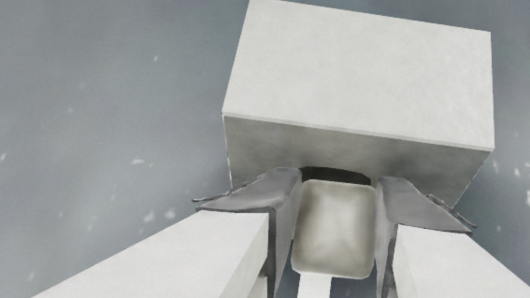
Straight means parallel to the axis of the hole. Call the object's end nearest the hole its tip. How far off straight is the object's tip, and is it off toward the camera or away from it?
3°, toward the camera
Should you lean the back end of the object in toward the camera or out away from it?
toward
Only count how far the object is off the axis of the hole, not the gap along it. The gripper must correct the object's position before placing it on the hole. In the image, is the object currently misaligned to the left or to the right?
To the right
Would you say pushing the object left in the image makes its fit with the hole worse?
No
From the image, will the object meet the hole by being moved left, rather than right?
Yes
